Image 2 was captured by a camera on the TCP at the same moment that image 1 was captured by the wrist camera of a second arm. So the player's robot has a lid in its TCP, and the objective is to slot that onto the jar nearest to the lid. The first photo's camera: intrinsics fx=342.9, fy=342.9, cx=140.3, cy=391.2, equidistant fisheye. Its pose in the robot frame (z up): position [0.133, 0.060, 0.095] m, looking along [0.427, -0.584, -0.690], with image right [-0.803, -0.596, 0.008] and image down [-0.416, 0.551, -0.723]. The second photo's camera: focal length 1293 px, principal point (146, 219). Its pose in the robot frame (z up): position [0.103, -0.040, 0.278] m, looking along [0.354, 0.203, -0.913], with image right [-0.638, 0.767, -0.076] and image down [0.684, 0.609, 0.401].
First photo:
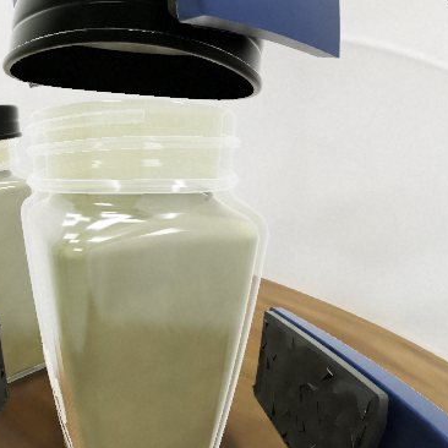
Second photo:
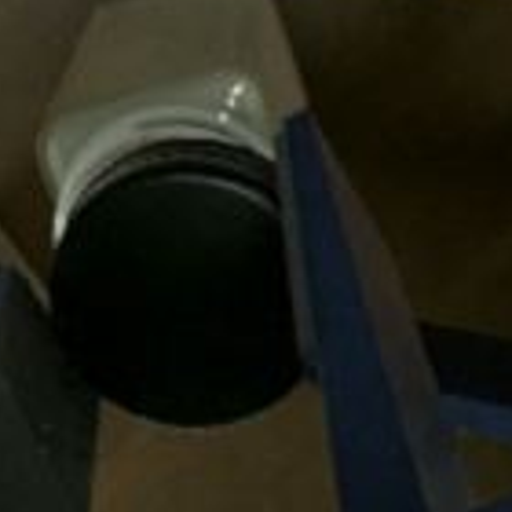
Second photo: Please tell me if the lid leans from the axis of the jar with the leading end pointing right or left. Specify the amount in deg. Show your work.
Leading end at (196, 272)
10 mm back along its center line: (189, 296)
If it were straight, that would be at (193, 303)
The difference has a component of 4.9 px left
At about 7.1 px/mm, that's 4.9 / 7.1 = 0.7 mm
Its rear end leans asin(0.7 / 10) = 4° that way, so its leading end points right
Answer: 4 degrees right
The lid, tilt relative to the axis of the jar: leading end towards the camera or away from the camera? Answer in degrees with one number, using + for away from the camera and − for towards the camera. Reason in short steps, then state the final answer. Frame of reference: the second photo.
If it were straight, the lid would be seen about 26° from end-on
It's seen about 21° from end-on
Its rear end leans 26 - 21 = 5° towards the camera, so its leading end points away from the camera
Answer: 5
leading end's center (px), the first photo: (132, 76)
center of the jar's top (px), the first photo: (133, 106)
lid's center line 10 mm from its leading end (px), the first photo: (138, 26)
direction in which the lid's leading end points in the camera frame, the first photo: [-0.11, 0.76, 0.64]
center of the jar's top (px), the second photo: (172, 254)
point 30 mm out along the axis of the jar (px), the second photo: (159, 352)
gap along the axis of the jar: 5.2 mm
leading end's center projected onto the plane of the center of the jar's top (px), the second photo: (197, 257)
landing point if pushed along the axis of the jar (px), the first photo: (132, 104)
